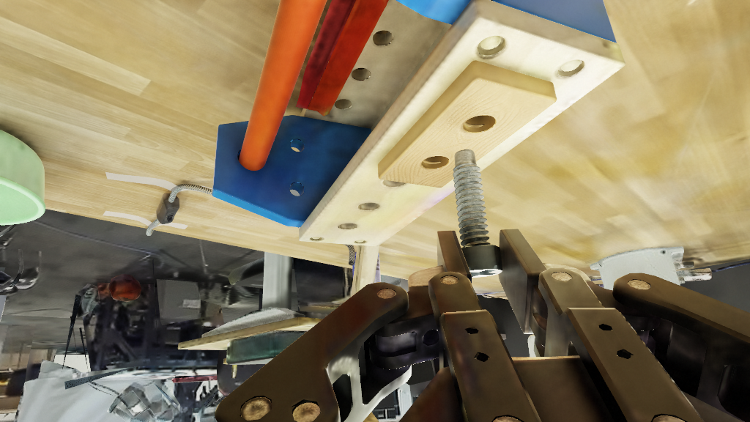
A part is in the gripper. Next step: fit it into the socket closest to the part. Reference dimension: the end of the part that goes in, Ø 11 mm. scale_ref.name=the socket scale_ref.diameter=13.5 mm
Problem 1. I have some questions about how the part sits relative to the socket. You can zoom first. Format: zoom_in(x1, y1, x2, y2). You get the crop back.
zoom_in(340, 100, 540, 300)
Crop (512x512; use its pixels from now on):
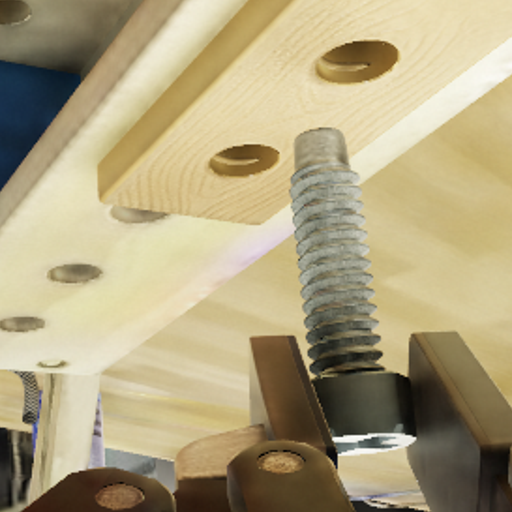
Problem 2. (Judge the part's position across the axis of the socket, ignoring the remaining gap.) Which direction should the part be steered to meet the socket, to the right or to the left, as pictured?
It should be steered to the right.
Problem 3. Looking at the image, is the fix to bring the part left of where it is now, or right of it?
The fix is to bring it right.
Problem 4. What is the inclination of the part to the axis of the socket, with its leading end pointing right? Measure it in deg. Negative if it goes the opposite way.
1
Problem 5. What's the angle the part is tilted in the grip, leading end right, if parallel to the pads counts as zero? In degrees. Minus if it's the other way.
-1
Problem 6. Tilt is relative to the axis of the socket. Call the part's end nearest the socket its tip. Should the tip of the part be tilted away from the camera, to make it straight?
Yes
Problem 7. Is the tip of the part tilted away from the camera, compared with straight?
No
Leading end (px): [318, 136]
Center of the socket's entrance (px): [357, 63]
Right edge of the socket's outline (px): [399, 55]
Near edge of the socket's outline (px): [354, 41]
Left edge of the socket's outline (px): [316, 71]
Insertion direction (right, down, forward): [-0.06, -0.93, 0.36]
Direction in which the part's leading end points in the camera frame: [-0.05, -0.95, 0.31]
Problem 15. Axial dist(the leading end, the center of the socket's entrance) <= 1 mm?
No
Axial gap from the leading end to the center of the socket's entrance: 12.4 mm
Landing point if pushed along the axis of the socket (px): [308, 71]
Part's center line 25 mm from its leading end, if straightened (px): [339, 278]
